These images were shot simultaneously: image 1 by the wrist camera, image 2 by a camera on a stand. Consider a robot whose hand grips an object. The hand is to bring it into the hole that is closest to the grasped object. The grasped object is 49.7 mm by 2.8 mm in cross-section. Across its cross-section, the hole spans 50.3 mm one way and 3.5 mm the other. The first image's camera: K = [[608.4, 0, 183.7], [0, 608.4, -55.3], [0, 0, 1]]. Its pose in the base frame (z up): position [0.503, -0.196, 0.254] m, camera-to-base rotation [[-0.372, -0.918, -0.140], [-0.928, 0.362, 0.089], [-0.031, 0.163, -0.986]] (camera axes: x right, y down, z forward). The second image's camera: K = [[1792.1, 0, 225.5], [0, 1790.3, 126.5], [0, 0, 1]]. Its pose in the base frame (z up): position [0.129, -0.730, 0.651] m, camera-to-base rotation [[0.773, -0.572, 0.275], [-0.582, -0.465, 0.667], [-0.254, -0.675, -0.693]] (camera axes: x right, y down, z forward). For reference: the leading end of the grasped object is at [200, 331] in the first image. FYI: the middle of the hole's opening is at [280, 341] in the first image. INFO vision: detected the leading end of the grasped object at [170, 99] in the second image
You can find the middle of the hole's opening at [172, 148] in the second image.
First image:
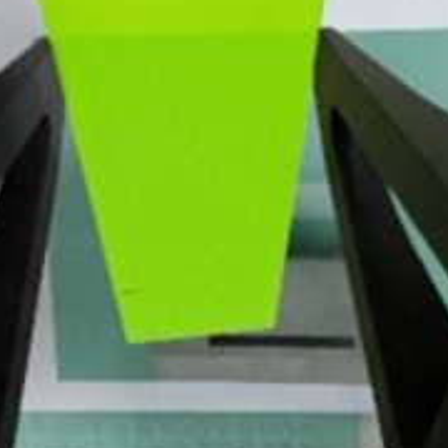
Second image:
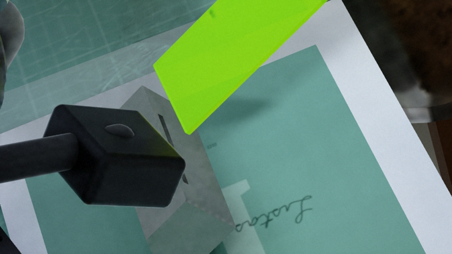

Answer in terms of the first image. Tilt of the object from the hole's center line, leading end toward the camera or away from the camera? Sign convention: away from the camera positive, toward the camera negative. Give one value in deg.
-1
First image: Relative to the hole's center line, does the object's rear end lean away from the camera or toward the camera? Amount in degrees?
away, 1°
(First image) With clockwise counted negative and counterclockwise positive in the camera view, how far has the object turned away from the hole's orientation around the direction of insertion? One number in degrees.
+6°
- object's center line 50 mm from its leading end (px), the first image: [197, 266]
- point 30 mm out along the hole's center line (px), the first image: [287, 308]
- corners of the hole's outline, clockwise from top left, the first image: [208, 334], [353, 337], [355, 348], [208, 345]
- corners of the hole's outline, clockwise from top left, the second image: [157, 113], [162, 116], [188, 184], [183, 181]
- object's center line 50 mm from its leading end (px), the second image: [241, 29]
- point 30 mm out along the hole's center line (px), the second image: [215, 105]
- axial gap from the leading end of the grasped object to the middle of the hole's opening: 8.5 mm
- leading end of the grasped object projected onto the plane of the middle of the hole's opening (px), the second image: [158, 111]
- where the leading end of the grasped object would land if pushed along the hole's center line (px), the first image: [201, 340]
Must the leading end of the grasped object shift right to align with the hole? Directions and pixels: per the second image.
yes
